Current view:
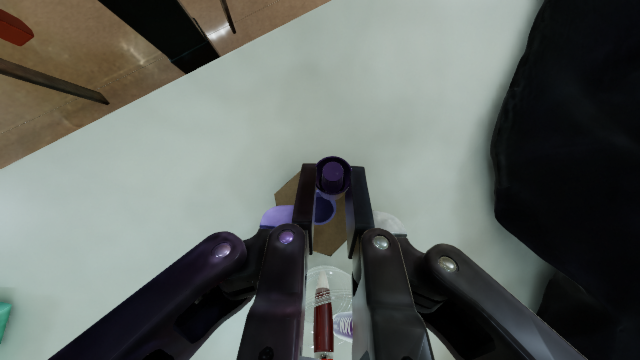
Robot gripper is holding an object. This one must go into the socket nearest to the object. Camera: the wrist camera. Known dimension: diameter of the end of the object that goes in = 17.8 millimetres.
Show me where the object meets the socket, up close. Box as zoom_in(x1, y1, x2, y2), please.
zoom_in(260, 140, 360, 240)
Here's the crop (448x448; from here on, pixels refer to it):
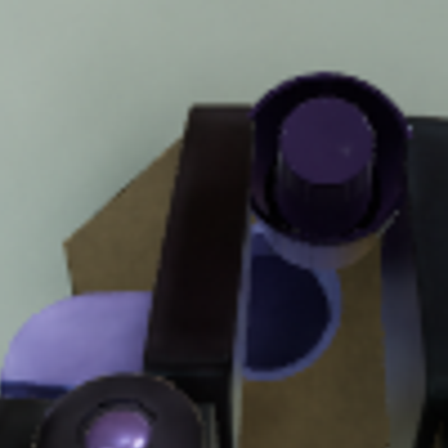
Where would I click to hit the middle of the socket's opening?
(263, 300)
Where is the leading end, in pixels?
(321, 209)
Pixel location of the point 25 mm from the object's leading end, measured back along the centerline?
(325, 150)
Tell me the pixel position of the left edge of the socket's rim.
(194, 301)
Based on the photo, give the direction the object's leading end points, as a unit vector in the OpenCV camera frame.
[0.04, 0.27, 0.96]
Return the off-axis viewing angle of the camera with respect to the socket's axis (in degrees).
8°
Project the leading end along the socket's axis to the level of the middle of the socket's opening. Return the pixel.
(320, 234)
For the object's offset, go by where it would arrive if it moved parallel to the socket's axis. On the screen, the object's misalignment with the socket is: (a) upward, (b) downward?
(a) upward
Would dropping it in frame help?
Yes
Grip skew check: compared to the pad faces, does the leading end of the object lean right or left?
right
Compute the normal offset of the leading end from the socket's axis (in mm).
12.3 mm
